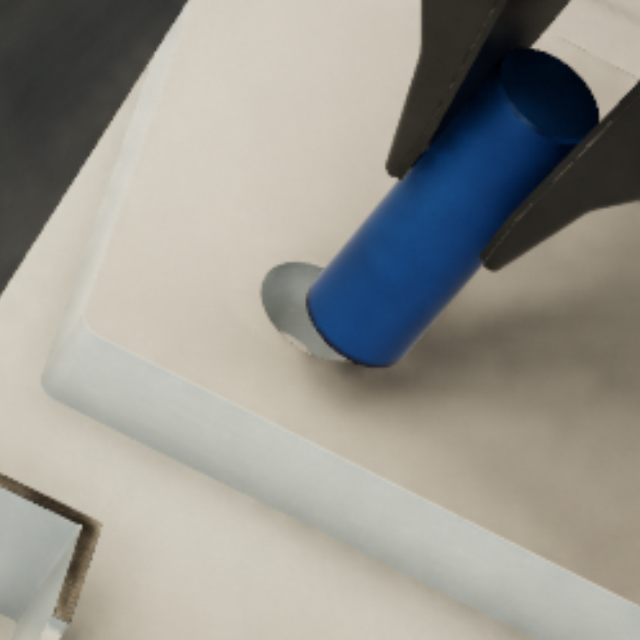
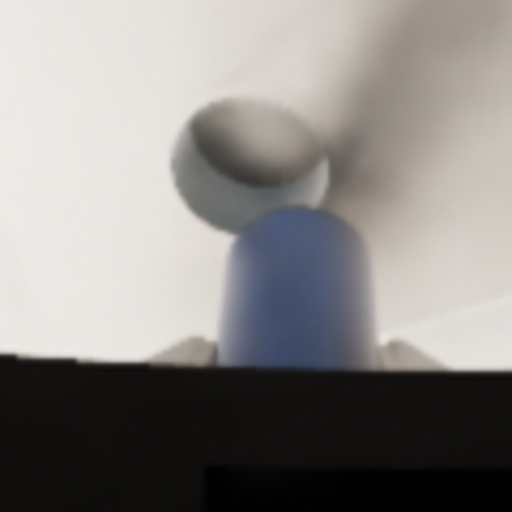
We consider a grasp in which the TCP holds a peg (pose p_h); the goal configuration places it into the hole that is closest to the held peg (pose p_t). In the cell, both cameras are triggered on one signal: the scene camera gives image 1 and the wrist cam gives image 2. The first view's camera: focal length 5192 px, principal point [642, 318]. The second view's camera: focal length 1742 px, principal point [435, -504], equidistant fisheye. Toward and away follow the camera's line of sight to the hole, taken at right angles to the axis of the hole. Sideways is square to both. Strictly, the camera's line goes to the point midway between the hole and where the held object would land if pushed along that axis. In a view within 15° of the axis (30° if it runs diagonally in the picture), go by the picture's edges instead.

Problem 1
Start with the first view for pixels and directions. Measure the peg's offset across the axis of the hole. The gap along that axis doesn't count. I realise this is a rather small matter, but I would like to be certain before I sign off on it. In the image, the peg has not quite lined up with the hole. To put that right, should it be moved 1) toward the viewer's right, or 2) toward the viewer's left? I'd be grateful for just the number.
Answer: 2
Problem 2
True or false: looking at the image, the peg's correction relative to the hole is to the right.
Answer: False
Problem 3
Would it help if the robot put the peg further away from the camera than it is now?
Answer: Yes
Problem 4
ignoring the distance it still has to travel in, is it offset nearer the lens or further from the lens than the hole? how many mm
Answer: nearer the lens, 9 mm
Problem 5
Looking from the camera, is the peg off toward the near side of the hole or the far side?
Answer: Near side
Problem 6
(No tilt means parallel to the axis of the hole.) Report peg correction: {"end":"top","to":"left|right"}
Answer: {"end":"top","to":"left"}
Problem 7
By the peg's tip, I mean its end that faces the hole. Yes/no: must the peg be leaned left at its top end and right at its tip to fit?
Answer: yes
